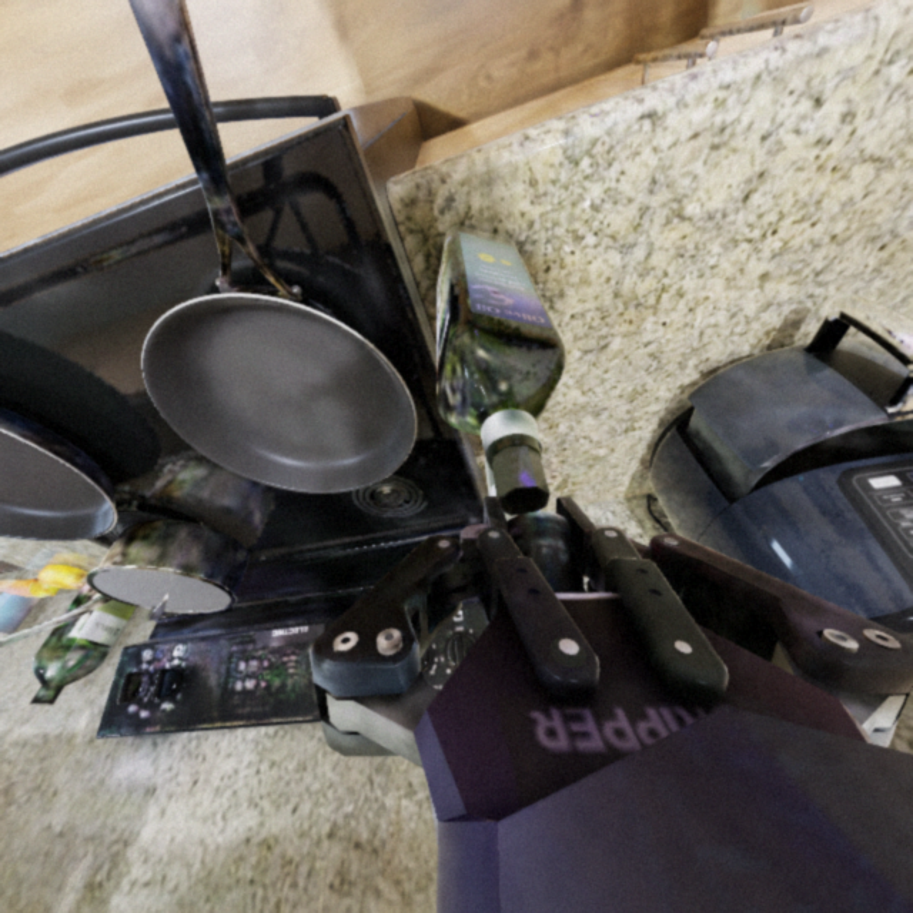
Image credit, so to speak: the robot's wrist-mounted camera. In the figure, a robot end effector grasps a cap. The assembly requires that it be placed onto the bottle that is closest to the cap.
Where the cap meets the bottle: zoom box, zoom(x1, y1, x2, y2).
zoom(450, 440, 610, 600)
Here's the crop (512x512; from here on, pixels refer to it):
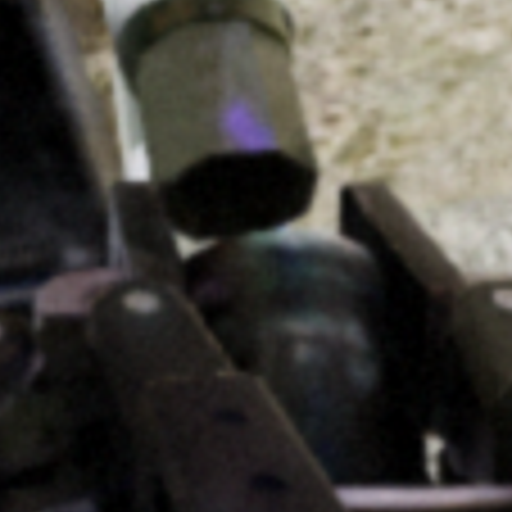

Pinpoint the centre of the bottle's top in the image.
(235, 198)

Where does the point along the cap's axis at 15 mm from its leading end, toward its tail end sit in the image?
(287, 386)

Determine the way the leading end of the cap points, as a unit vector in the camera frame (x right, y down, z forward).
[0.00, -0.74, 0.67]

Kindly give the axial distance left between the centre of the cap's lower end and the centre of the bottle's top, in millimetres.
14.0

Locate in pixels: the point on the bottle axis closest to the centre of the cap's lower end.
(252, 280)

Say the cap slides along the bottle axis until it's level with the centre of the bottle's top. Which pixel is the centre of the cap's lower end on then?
(251, 206)

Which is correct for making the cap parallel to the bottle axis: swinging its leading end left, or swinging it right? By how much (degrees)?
2 degrees left

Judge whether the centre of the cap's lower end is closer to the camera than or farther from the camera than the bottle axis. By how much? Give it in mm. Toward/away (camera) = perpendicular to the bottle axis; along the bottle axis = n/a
2.9 mm farther

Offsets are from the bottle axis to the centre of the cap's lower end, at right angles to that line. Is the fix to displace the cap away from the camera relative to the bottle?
No

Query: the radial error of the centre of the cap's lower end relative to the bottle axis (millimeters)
3.6
